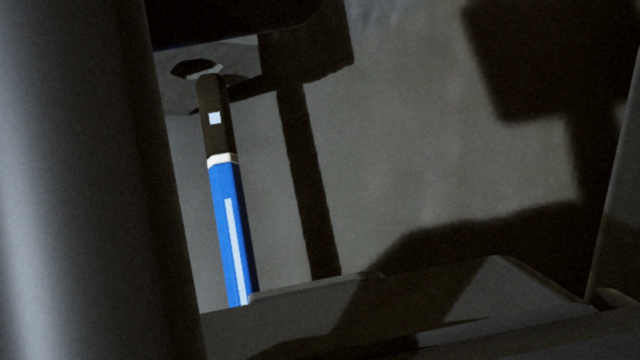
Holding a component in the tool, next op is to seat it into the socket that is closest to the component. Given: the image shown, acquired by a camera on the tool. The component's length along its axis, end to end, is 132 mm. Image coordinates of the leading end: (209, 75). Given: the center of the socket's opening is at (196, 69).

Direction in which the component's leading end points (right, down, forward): [-0.18, -0.95, 0.24]
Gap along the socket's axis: 1.5 mm
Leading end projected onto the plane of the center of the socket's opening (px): (208, 70)
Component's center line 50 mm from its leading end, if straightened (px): (234, 261)

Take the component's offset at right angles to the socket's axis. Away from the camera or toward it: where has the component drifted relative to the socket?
Away from it

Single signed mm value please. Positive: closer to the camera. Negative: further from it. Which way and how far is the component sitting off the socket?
-1.6

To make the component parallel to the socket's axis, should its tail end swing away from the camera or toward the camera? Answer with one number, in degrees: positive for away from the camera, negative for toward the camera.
+1

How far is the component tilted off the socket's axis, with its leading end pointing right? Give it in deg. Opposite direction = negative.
-1

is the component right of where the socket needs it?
yes
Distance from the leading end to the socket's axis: 3.5 mm
